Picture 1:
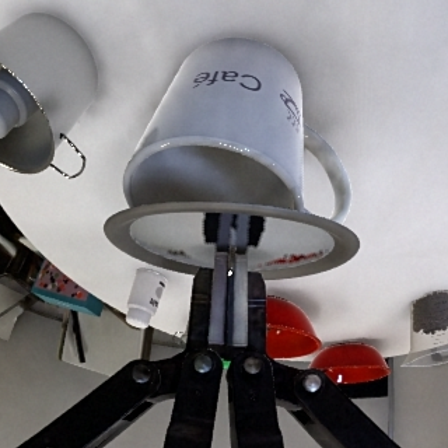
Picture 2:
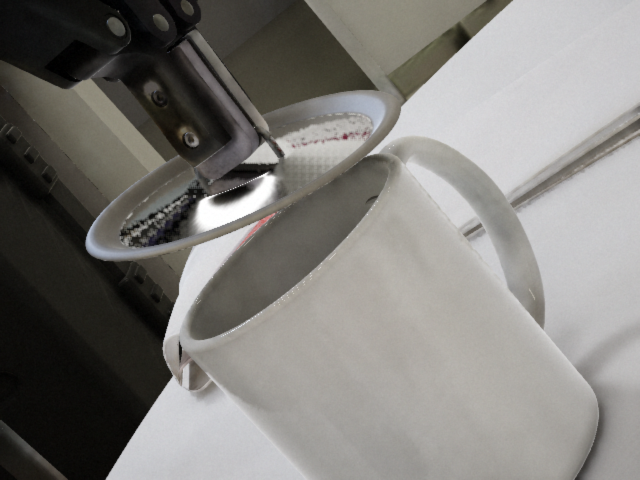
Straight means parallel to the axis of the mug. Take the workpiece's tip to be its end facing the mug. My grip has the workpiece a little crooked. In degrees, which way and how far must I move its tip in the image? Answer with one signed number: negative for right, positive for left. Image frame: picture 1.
-7°

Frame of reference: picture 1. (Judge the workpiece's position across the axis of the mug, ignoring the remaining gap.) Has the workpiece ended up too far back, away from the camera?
No

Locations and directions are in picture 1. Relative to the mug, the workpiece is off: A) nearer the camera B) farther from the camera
A

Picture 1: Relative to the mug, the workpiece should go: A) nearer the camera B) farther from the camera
B

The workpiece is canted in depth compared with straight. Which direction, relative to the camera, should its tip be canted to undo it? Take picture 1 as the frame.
Away from the camera

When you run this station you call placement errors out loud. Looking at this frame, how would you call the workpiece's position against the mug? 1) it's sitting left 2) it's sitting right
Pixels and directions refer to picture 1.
2

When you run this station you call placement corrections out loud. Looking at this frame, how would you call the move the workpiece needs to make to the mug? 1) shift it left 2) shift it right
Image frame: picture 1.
1

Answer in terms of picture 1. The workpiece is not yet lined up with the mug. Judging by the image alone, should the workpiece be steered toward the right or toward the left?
Toward the left
